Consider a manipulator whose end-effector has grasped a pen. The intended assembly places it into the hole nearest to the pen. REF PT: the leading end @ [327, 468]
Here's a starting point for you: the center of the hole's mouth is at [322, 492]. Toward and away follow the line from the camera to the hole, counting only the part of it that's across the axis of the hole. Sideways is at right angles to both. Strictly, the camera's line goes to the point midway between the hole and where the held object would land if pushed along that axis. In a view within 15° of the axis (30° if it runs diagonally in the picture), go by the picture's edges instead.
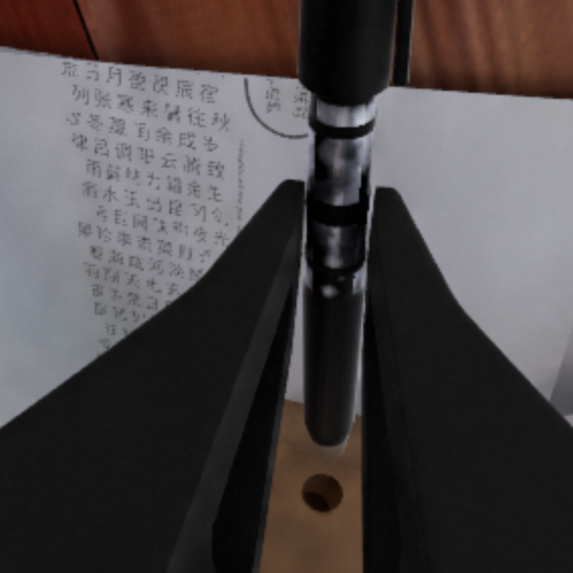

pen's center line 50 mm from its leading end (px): [332, 313]
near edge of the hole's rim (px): [311, 508]
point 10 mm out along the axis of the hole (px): [329, 482]
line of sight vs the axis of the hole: 17.0°
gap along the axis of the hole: 22.1 mm
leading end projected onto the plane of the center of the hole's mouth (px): [311, 492]
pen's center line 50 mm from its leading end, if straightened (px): [383, 384]
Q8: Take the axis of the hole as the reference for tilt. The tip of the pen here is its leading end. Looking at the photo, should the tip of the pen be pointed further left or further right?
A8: It should be pointed further left.
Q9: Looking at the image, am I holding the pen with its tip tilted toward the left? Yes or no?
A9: No
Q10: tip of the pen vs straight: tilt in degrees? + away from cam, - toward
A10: -8.5°
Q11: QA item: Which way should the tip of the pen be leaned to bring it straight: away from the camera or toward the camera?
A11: The tip should be leaned 8.5° away from the camera.
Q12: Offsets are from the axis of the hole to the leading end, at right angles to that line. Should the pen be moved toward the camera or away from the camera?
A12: away from the camera
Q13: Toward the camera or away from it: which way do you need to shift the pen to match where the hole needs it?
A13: Away
